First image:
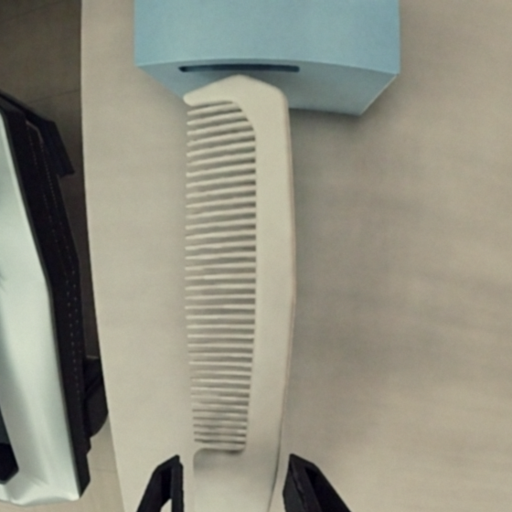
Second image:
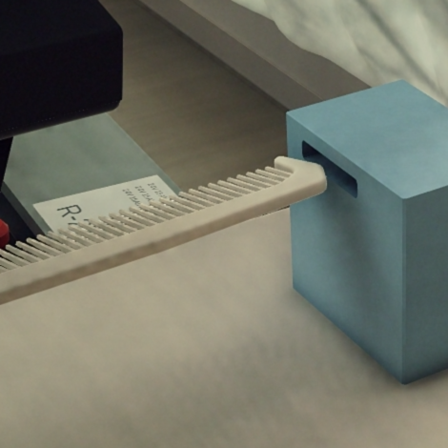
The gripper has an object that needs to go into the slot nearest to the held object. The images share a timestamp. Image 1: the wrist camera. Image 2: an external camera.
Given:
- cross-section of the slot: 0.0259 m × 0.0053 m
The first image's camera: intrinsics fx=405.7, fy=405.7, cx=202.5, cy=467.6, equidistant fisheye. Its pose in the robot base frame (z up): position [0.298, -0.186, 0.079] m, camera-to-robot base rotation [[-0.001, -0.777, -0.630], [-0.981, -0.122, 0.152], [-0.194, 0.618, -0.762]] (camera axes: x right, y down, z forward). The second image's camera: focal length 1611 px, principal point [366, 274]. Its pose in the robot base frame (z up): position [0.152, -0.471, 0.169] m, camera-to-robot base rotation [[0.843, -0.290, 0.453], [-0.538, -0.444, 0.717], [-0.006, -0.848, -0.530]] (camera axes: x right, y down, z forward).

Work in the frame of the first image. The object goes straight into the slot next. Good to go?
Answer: No. Twist the object 8° clockwise, as seen from its back end. Then guide it straight in.

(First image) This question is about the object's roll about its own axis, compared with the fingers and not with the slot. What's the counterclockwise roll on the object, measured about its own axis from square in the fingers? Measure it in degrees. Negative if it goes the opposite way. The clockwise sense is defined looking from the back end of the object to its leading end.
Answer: 20

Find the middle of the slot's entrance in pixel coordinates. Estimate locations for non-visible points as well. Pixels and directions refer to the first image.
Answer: [238, 67]

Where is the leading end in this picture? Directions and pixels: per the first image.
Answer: [238, 75]

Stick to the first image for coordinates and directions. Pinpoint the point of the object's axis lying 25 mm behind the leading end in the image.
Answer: [236, 177]

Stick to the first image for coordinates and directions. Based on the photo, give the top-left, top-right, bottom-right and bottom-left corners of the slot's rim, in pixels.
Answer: [176, 66], [300, 66], [299, 72], [182, 72]

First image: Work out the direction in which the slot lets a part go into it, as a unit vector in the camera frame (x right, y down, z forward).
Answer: [0.00, -0.78, -0.63]

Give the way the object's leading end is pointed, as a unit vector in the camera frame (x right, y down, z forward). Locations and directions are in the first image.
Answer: [0.00, -0.77, -0.63]

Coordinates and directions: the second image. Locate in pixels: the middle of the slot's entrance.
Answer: [329, 168]

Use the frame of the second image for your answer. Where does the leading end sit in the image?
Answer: [320, 169]

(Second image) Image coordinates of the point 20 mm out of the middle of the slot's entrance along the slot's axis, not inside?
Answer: [257, 190]

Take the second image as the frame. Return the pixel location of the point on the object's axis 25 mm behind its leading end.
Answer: [229, 197]

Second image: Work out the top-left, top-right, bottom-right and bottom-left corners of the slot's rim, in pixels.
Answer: [301, 138], [357, 180], [357, 199], [302, 157]

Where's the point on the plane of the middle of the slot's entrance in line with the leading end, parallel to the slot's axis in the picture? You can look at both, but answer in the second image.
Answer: [328, 167]

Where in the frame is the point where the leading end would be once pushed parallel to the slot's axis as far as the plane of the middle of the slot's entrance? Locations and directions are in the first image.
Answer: [238, 66]
